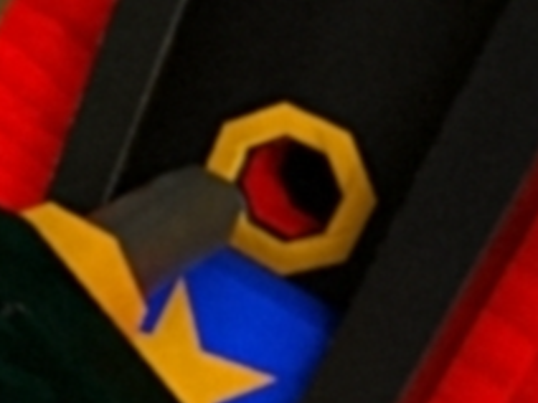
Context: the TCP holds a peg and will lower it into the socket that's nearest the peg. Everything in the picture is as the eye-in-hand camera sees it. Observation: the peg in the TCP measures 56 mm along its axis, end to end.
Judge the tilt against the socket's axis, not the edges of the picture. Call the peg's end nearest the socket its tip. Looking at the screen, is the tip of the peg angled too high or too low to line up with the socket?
Too high
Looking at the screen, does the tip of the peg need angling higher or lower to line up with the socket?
Lower
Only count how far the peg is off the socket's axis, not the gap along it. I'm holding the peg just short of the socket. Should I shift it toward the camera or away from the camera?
I should shift it toward the camera.
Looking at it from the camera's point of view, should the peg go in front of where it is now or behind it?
front
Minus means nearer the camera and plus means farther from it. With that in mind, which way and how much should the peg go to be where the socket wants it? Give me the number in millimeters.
-3.2 mm
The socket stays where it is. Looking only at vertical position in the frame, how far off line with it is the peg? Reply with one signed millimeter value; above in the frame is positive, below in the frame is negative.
+1.2 mm
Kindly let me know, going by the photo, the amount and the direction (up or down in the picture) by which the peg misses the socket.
Up, 1.2 mm
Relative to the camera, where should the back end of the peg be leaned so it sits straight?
Away from the camera
